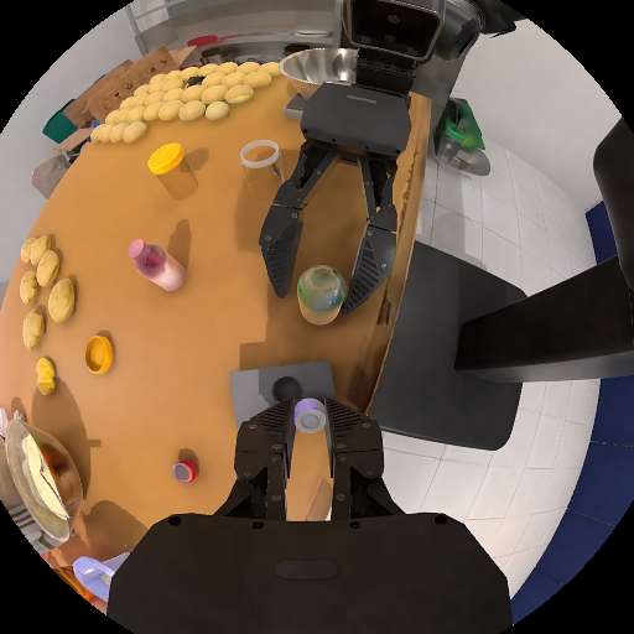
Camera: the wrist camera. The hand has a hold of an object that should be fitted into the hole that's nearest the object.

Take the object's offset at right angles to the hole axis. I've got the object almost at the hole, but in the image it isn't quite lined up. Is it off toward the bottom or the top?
bottom
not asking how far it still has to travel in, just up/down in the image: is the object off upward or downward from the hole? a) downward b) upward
a
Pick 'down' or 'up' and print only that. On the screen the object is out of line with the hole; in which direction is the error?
down
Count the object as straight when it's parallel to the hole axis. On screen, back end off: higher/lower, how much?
Lower, 23°
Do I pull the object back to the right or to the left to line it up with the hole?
left
